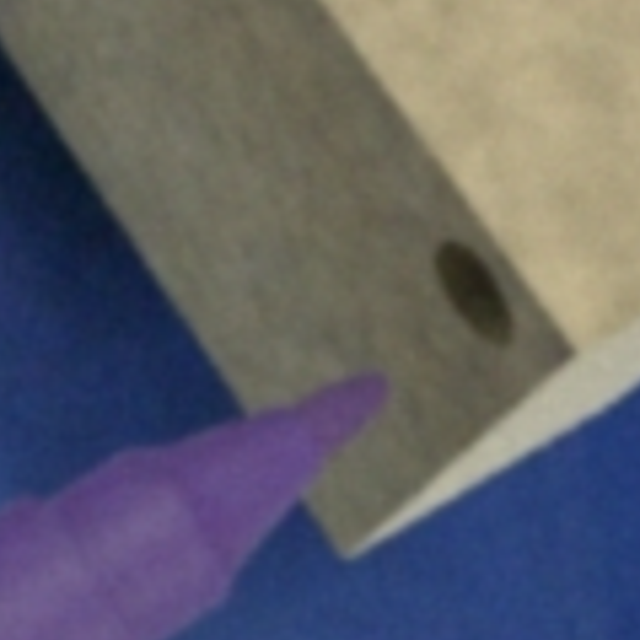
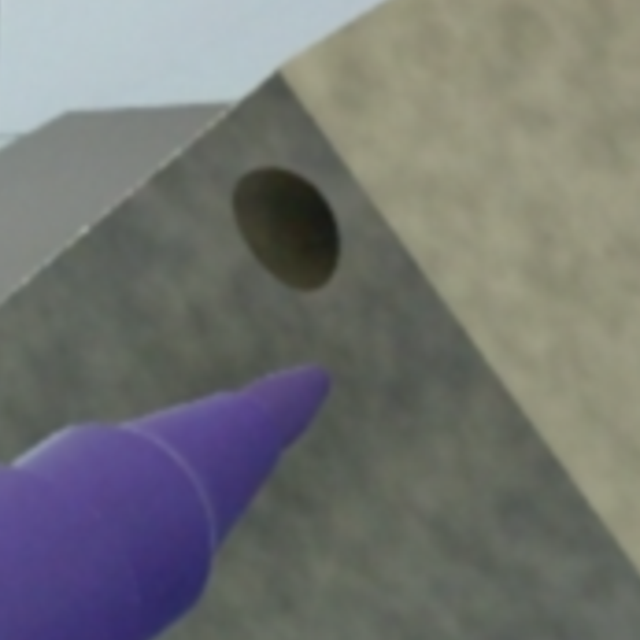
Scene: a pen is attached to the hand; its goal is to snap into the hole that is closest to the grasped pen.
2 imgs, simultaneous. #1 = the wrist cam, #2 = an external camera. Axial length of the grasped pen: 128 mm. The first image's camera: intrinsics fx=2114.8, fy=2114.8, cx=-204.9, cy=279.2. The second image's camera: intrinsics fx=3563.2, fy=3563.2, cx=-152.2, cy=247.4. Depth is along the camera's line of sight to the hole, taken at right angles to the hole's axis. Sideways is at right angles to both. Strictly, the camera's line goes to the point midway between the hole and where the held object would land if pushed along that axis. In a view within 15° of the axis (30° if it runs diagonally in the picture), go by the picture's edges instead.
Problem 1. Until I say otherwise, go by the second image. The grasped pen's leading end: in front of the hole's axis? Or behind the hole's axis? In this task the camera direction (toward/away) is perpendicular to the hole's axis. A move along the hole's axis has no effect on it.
In front
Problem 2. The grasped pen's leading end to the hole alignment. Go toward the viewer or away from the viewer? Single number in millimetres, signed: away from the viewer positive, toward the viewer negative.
1.3
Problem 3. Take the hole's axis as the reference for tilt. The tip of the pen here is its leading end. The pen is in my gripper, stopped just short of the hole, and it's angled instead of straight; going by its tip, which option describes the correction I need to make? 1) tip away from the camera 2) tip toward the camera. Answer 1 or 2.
2
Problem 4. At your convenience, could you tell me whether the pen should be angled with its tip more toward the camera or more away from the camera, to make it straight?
Toward
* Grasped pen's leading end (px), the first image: [387, 378]
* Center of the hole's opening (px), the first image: [473, 293]
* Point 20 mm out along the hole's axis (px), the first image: [234, 431]
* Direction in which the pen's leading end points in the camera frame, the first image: [0.84, -0.53, 0.14]
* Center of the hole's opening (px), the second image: [287, 227]
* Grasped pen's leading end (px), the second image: [324, 375]
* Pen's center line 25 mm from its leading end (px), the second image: [67, 561]
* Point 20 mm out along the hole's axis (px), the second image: [75, 367]
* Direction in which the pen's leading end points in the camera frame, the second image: [0.67, -0.40, 0.62]
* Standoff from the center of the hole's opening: 5.5 mm
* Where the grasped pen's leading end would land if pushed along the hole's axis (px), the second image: [378, 336]
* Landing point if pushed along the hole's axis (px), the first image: [449, 342]
